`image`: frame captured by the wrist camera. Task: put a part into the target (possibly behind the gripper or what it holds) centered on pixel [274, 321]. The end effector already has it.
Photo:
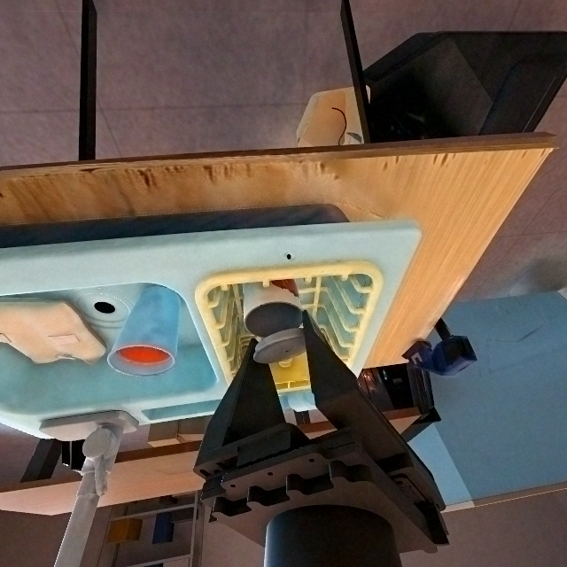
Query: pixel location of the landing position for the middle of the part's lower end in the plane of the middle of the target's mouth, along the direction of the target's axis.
[280, 324]

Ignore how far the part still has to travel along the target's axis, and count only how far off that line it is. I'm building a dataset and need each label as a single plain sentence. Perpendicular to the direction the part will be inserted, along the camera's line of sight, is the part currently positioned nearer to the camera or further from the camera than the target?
It is positioned further from the camera.

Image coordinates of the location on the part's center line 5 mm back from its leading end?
[285, 347]

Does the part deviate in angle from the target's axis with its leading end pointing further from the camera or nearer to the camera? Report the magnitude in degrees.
13 deg nearer

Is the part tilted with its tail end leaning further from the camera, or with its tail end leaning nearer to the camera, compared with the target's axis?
further

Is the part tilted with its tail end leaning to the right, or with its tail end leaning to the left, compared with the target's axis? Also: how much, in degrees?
8 deg right

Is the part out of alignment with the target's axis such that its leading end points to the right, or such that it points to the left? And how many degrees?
8 deg left

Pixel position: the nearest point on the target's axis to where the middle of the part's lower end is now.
[276, 337]

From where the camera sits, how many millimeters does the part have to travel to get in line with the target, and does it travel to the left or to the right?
4 mm, to the left

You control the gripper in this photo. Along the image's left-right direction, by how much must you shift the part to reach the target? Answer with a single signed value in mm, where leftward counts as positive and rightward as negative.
+4 mm

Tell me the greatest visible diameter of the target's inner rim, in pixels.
57

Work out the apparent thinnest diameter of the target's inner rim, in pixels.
35

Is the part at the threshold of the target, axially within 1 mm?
no

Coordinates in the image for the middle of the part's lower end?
[283, 341]

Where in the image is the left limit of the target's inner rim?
[245, 325]

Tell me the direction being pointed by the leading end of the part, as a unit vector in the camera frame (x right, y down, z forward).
[-0.28, -0.81, 0.52]
